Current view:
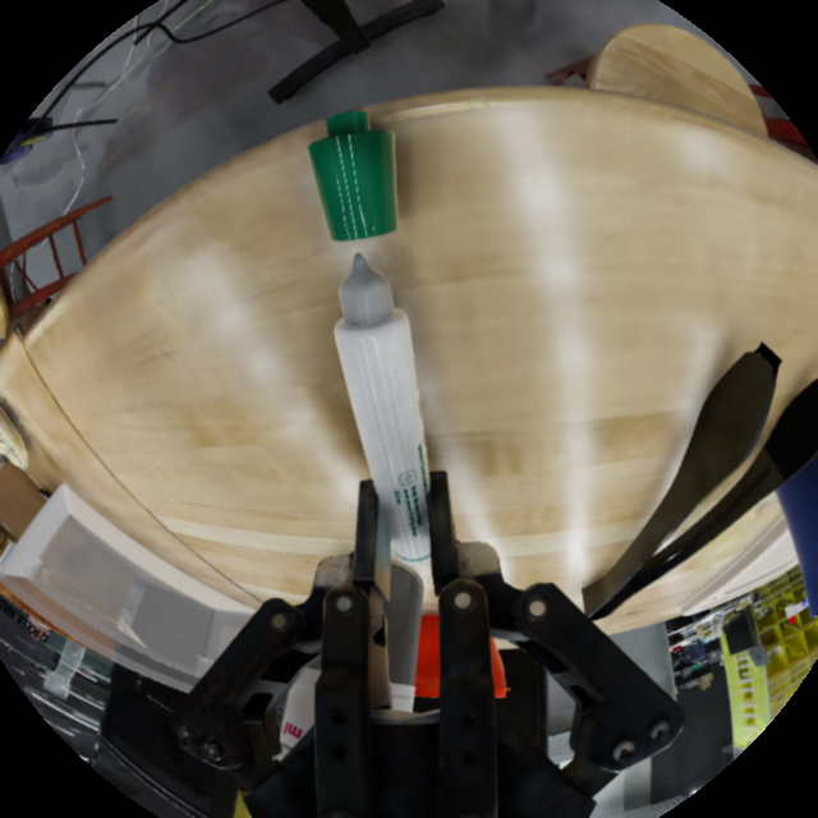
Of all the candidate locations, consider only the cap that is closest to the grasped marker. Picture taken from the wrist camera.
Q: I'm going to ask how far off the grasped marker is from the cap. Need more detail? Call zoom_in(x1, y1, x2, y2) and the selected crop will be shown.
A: zoom_in(200, 150, 490, 440)
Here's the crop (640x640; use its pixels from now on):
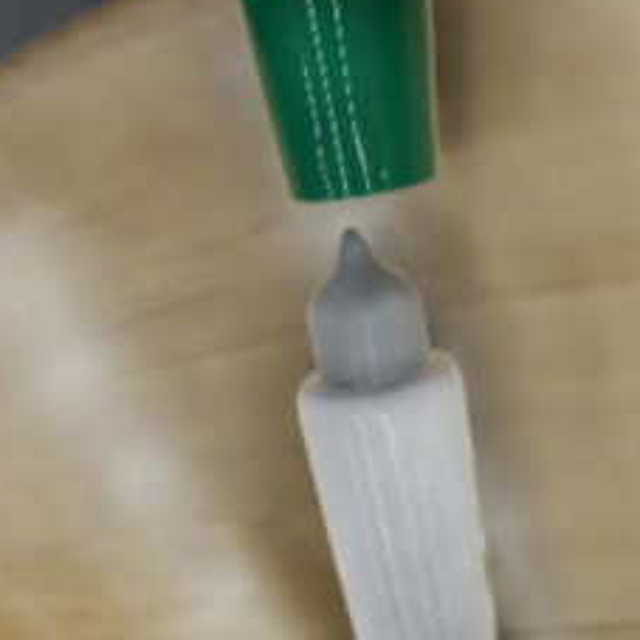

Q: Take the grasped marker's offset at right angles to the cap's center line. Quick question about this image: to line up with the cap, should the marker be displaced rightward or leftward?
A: It should be displaced rightward.

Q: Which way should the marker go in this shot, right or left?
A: It should go right.

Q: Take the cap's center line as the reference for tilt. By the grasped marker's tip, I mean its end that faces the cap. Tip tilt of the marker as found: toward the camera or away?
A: As found, the tip is tilted 7° away from the camera.

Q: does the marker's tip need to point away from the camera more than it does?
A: no
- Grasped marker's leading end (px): (349, 228)
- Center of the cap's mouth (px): (364, 184)
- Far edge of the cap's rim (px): (361, 176)
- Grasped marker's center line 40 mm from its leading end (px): (413, 568)
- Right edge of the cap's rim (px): (432, 174)
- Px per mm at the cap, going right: 10.1
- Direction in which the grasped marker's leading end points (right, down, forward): [-0.13, -0.83, -0.54]
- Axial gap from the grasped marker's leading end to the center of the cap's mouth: 3.9 mm
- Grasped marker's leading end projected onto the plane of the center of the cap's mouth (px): (343, 191)
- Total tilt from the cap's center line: 7 degrees
